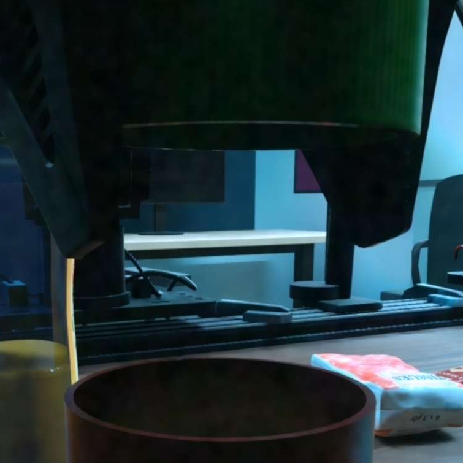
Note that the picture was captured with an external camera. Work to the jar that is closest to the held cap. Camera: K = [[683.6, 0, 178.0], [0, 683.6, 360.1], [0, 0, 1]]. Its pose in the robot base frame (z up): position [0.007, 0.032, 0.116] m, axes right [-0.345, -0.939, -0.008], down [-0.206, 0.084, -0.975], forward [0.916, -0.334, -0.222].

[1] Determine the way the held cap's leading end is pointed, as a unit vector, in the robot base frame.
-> [0.01, 0.01, -1.00]

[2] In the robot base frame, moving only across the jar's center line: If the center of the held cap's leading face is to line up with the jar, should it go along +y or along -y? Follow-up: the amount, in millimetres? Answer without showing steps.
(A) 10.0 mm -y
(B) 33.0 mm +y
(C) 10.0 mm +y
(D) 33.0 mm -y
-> C

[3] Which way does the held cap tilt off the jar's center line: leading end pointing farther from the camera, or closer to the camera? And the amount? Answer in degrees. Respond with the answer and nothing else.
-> 0°

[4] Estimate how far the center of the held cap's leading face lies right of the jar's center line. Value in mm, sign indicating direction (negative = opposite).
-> 4.1

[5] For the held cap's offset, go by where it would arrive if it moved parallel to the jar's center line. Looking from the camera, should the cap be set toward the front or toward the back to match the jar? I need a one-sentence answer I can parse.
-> It should be set toward the front.

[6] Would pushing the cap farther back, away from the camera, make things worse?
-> Yes

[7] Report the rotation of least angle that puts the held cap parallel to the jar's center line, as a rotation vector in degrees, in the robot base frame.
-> [-1, 1, 0]

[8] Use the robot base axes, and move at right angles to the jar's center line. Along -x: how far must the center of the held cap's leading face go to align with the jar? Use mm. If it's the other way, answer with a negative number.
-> 12.3

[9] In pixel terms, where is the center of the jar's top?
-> (217, 389)

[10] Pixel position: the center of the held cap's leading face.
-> (240, 139)

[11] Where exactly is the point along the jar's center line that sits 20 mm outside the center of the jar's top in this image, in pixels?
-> (218, 286)

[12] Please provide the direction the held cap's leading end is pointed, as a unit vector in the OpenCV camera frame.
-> [-0.01, 0.97, 0.23]

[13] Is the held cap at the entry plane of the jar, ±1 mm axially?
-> No

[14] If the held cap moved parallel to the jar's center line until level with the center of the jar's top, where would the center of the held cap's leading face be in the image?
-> (237, 371)
